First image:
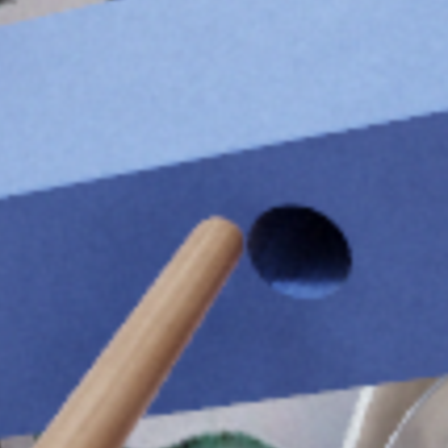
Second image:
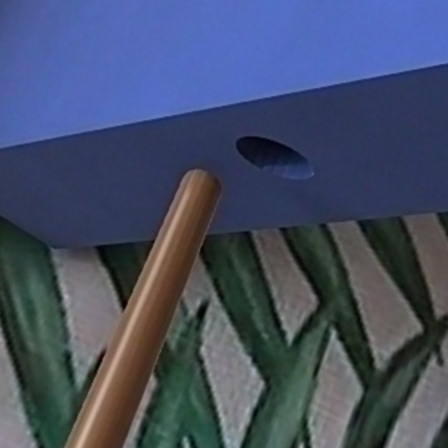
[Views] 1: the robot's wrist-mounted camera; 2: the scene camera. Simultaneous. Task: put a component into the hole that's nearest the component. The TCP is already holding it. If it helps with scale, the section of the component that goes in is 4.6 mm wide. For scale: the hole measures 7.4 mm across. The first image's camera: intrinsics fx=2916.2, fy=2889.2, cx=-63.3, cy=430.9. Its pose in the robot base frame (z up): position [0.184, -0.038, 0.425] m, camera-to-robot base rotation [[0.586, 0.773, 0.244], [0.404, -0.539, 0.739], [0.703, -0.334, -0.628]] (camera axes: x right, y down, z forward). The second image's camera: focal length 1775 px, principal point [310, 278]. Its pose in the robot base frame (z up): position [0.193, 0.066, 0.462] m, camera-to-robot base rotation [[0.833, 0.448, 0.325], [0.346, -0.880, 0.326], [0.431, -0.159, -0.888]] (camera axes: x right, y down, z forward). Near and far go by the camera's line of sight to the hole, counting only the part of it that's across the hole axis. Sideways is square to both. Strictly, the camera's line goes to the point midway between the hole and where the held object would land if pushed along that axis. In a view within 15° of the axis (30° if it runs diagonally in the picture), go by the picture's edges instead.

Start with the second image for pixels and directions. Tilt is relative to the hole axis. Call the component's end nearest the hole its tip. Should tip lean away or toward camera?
away

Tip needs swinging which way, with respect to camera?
Away from the camera.

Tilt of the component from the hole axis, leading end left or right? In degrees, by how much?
Left, 0.4°
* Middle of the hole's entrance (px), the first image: [299, 252]
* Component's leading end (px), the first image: [223, 234]
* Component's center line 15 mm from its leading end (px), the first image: [142, 354]
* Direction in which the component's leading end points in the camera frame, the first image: [0.41, -0.56, 0.72]
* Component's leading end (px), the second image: [206, 174]
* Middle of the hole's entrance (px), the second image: [274, 158]
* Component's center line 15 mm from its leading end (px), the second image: [143, 328]
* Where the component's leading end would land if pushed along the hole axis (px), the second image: [222, 137]
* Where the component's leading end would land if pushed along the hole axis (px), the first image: [242, 207]
